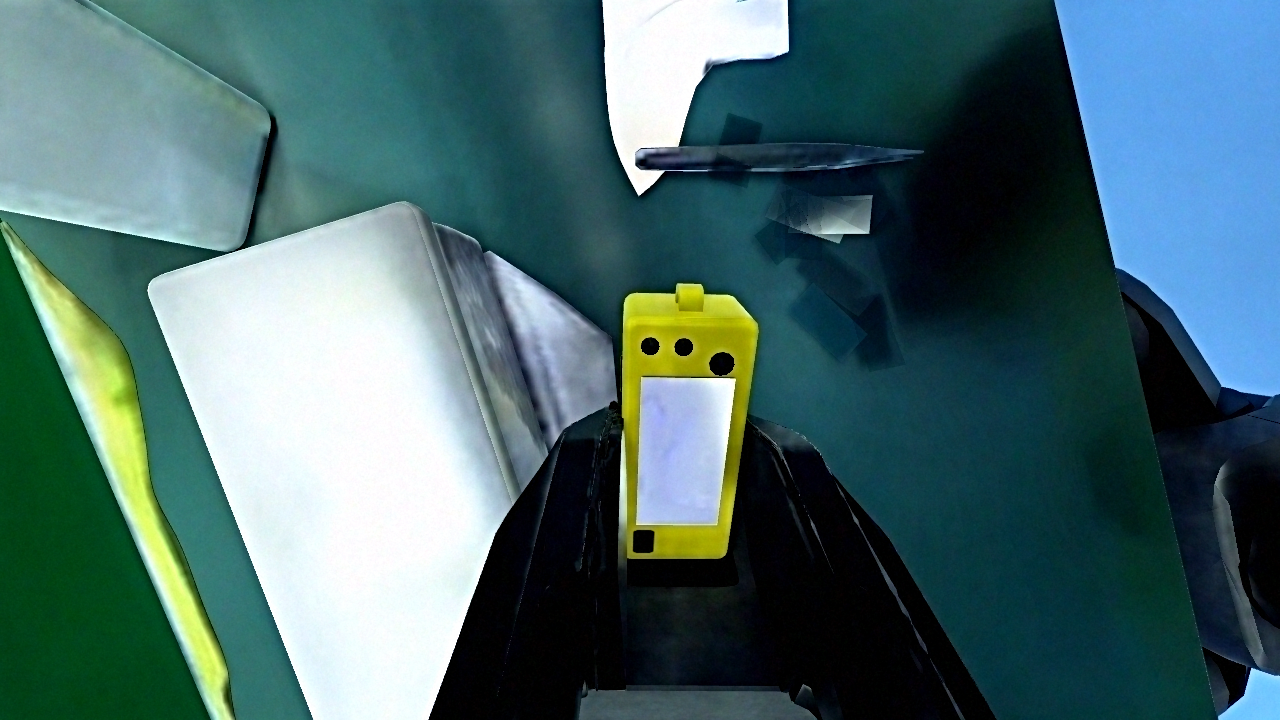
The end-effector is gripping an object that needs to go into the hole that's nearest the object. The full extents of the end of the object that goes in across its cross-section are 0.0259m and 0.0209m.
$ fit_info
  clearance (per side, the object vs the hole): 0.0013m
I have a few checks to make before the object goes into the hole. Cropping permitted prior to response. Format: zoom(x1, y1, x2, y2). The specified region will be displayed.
zoom(390, 160, 900, 670)
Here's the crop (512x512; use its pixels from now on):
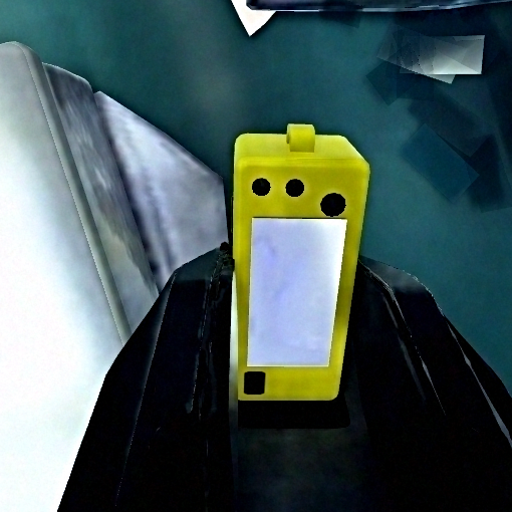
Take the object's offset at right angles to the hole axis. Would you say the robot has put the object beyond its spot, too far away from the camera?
Yes
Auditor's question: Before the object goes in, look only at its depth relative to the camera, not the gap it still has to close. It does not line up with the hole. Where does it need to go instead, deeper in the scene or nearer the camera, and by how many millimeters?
Nearer the camera, 2.0 mm
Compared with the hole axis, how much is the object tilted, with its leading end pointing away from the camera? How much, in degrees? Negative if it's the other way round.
-5
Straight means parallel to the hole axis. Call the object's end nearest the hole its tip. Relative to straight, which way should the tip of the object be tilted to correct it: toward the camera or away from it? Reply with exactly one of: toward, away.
away
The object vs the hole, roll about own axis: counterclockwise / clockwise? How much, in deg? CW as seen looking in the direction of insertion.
1° counterclockwise
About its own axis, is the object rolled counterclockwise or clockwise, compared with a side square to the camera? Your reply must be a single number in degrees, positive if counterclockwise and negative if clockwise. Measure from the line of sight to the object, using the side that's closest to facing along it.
8
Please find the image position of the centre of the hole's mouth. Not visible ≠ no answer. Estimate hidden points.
[287, 385]
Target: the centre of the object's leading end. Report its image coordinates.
[281, 372]
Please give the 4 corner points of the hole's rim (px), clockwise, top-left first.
[233, 350], [334, 351], [352, 428], [230, 427]
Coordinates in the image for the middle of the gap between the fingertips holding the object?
[288, 258]
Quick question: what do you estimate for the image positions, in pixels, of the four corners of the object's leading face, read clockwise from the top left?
[232, 345], [322, 345], [337, 403], [231, 403]
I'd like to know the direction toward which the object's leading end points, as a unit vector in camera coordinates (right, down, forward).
[-0.03, 0.92, 0.39]
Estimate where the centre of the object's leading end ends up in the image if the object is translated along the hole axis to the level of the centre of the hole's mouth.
[280, 378]
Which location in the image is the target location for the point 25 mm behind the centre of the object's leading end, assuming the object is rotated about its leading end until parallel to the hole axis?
[287, 296]
